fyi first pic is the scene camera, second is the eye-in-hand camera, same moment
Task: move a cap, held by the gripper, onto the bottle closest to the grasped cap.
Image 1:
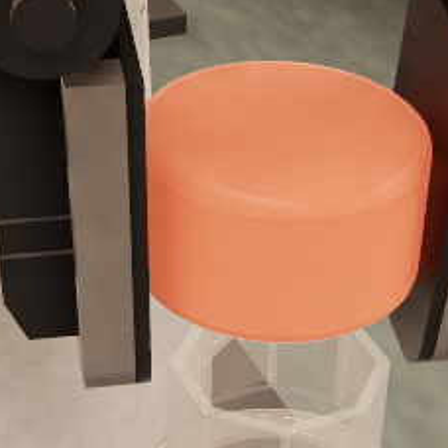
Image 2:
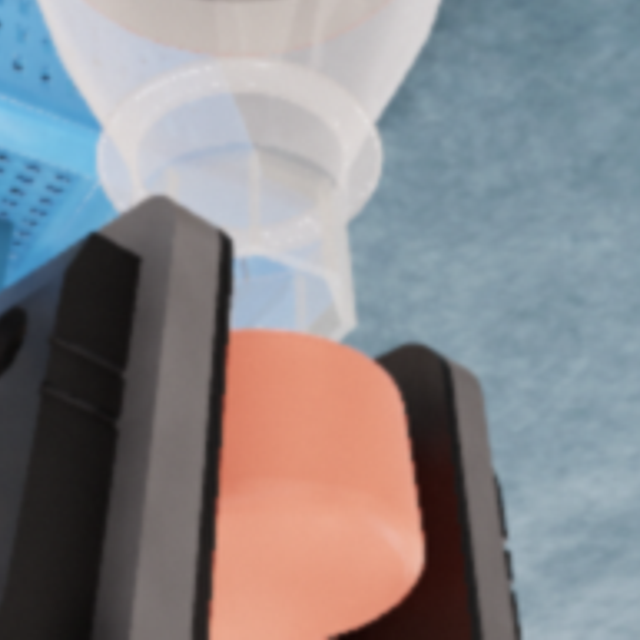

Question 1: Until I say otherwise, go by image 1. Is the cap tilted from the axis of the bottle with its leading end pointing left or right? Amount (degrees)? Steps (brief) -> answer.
Leading end at [276, 266]
10 mm back along its center line: [280, 182]
If it were straight, that would be at [281, 184]
The difference has a component of 1.0 px left
At about 10.03 px/mm, that's 1.0 / 10.03 = 0.1 mm
Its back end leans asin(0.1 / 10) = 1° that way, so its leading end points right
Answer: Right, 1°
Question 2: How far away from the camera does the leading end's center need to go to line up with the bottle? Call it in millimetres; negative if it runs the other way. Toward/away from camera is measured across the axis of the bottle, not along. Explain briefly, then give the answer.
Image 1: leading end at [276, 266], bottle at [281, 361]
Image 2: leading end at [247, 412], bottle at [240, 319]
Let g be the gap along the axis, d the offset away from image 1's camera, and s the offset to the right in image 1
s ≈ -1.1 mm
In image 1 it looks 9.9 mm out along the axis: 0.78 g + 0.63 d = 9.9
In image 2 it looks 8.7 mm out along the axis: 0.82 g - 0.3 d + 0.49 s = 8.7
Solving: g = 11.7 mm, d = 1.2 mm
Answer: -1.2
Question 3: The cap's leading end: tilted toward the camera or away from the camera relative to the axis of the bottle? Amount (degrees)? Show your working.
Leading end at [276, 266]
10 mm back along its center line: [280, 182]
If it were straight, that would be at [281, 184]
The difference has a component of 1.5 px away from the camera
At about 5.32 px/mm, that's 1.5 / 5.32 = 0.3 mm
Its back end leans asin(0.3 / 10) = 2° that way, so its leading end points toward the camera
Answer: Toward, 2°
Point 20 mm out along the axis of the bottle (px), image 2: [243, 504]
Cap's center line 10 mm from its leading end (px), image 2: [251, 512]
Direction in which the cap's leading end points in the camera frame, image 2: [-0.07, -0.69, 0.72]
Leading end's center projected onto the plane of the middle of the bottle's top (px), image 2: [245, 310]
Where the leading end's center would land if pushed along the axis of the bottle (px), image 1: [271, 353]
